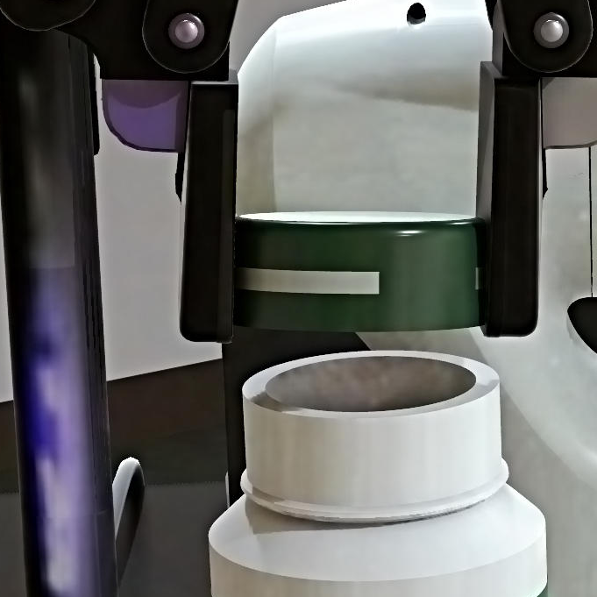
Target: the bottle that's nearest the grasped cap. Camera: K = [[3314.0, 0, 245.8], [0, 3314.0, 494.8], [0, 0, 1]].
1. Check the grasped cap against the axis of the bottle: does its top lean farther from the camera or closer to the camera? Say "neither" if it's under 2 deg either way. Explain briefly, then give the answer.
Lower end at [356, 321]
10 mm back along its center line: [357, 252]
If it were straight, that would be at [353, 254]
The difference has a component of 2.6 px farther from the camera
At about 1.56 px/mm, that's 2.6 / 1.56 = 1.7 mm
Its top leans asin(1.7 / 10) = 10° that way, so its lower end points closer to the camera
Answer: Farther
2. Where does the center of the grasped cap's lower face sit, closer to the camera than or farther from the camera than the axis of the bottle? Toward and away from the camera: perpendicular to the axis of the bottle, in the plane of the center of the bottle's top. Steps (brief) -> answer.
Lower end at [356, 321], bottle at [370, 383]
Gap along the axis ≈ 10.3 mm
Pushed straight on, it lands at [359, 389]
Its miss has a component of 6.3 px closer to the camera
Scale that way ≈ 1.8 px/mm
Offset = 6.3 / 1.8 = 3.5 mm
Answer: Closer
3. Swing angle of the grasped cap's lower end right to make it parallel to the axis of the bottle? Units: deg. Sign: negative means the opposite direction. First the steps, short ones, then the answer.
Lower end at [356, 321]
10 mm back along its center line: [357, 252]
If it were straight, that would be at [353, 254]
The difference has a component of 3.3 px right
At about 6.94 px/mm, that's 3.3 / 6.94 = 0.5 mm
Its top leans asin(0.5 / 10) = 3° that way, so its lower end points left
Answer: 3
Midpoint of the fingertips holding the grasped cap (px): [355, 336]
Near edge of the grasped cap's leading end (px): [358, 332]
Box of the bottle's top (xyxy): [242, 350, 497, 418]
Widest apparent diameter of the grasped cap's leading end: 265 px
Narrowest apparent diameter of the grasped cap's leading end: 20 px
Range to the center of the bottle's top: 48.7 cm
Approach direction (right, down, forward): [0.05, 0.95, 0.29]
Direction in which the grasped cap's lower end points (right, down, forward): [0.00, 0.99, 0.13]
